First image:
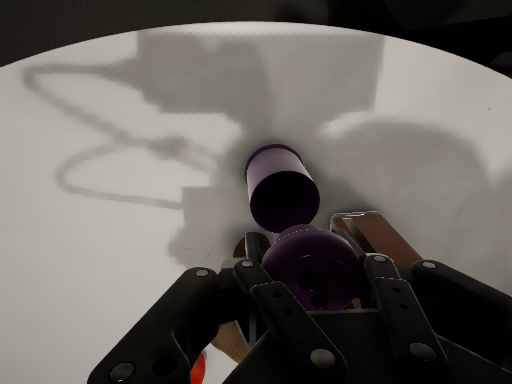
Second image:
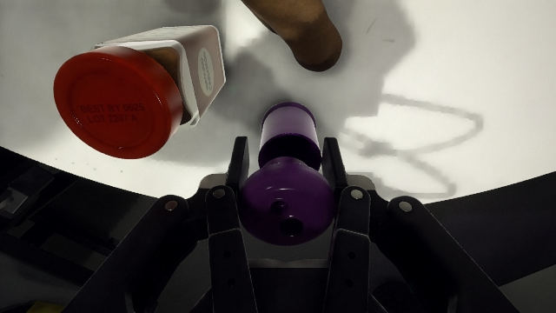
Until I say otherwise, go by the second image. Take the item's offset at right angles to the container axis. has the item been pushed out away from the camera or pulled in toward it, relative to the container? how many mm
pulled in toward the camera, 9.6 mm

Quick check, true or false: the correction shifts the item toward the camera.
False

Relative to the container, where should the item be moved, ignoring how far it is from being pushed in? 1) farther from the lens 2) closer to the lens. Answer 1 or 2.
1

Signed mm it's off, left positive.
3.0 mm

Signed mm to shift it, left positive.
-3.0 mm

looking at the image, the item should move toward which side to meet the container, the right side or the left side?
the right side
